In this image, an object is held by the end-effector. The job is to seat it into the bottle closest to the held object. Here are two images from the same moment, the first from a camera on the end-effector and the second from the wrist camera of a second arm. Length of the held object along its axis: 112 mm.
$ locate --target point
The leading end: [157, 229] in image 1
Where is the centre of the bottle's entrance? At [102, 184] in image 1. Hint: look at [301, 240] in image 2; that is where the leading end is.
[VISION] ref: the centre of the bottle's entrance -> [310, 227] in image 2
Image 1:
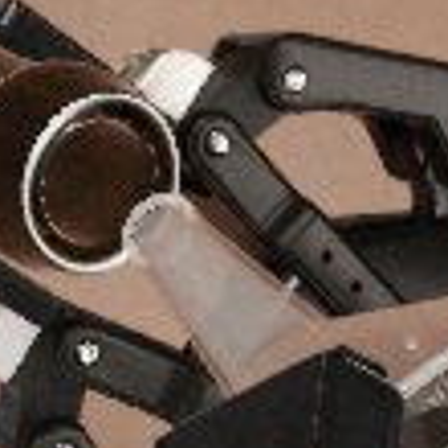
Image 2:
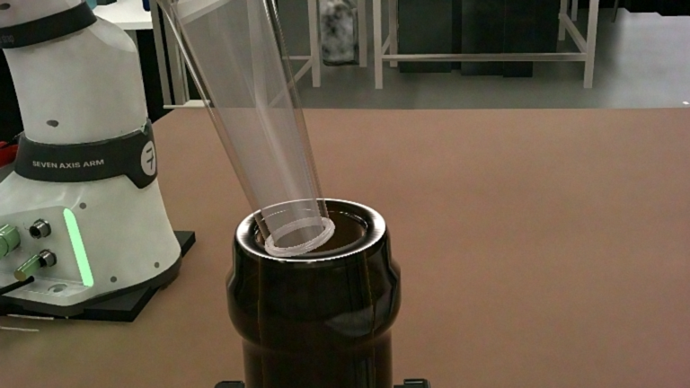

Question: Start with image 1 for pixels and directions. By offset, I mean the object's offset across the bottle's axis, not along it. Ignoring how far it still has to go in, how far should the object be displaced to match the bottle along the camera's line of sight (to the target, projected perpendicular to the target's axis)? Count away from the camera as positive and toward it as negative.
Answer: -11 mm
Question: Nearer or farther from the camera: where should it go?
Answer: nearer
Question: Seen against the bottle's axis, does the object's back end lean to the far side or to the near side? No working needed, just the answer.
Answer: near side
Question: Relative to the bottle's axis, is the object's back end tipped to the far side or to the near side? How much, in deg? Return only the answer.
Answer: near side, 3°
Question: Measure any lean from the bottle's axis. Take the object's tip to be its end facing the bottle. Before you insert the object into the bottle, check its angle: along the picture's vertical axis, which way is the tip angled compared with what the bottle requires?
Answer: Up
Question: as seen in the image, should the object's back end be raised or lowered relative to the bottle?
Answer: it should be raised.
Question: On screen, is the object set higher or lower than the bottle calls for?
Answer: lower
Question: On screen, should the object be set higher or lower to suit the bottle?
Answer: higher
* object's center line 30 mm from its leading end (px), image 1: [245, 325]
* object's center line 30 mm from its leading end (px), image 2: [242, 71]
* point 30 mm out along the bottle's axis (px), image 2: [300, 66]
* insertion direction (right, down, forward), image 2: [0.04, 0.93, 0.37]
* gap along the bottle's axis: 3 mm
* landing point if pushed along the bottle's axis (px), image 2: [302, 255]
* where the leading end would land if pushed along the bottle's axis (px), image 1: [148, 224]
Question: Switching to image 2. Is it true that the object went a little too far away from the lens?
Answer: No
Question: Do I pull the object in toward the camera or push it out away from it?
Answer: Push it out away from the camera, 11 mm.
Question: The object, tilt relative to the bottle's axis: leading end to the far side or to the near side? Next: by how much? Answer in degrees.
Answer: near side, 1°
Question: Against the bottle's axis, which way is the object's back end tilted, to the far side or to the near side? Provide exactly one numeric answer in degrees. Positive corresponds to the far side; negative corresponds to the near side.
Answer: 1
